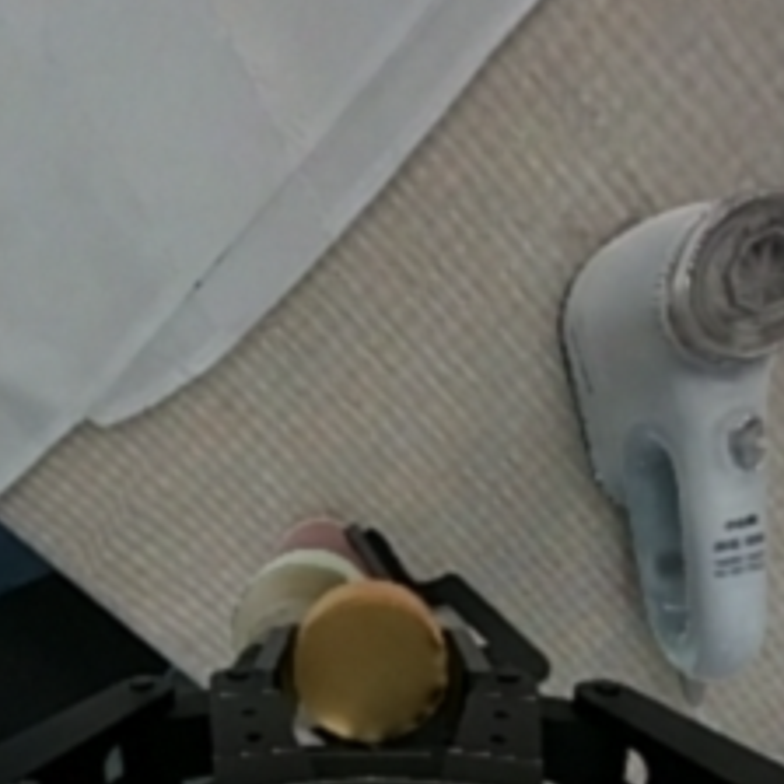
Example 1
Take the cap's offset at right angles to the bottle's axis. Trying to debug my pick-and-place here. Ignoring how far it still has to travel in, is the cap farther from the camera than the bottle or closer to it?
Closer
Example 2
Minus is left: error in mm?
20.3 mm
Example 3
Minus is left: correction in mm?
-20.3 mm
